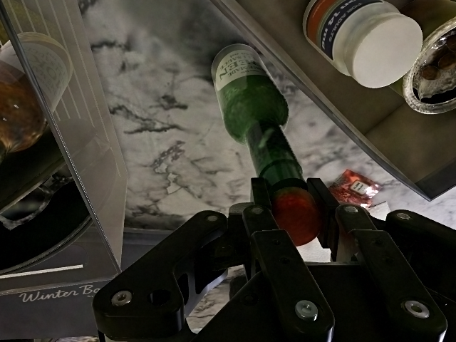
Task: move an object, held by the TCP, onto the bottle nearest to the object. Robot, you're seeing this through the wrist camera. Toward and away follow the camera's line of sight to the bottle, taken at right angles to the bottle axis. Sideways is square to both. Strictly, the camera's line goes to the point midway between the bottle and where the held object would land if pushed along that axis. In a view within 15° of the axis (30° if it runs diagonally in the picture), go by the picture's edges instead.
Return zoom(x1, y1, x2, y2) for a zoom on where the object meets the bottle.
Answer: zoom(240, 150, 340, 250)
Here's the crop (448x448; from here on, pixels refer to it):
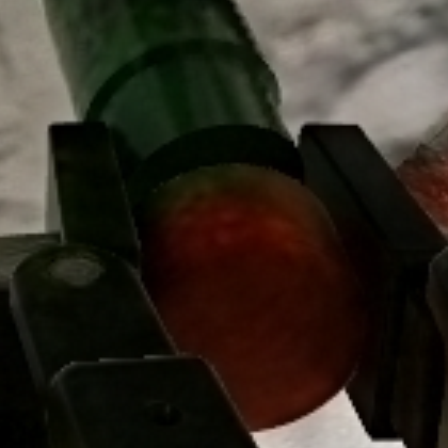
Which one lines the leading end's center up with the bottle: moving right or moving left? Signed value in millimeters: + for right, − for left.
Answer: 1.7
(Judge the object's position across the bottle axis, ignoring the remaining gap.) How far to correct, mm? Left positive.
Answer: -1.7 mm
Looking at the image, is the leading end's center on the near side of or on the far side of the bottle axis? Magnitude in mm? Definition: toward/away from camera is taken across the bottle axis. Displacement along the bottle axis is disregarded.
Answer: 0.2 mm to the far side
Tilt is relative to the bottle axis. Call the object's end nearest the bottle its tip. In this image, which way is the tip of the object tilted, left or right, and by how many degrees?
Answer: Right, 2 degrees
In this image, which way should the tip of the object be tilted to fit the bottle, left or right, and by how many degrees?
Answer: Left, 2 degrees
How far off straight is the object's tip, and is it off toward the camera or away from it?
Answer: 14°, away from the camera
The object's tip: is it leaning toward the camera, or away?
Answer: away
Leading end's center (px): (222, 259)
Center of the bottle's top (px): (212, 195)
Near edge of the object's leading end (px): (187, 170)
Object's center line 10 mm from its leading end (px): (239, 314)
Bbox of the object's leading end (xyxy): [108, 162, 335, 349]
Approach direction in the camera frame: [-0.14, -0.64, 0.76]
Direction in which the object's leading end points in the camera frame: [-0.01, -0.48, 0.88]
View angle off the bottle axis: 48°
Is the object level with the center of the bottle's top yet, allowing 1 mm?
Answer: No
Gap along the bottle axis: 9.4 mm
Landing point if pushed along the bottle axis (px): (199, 201)
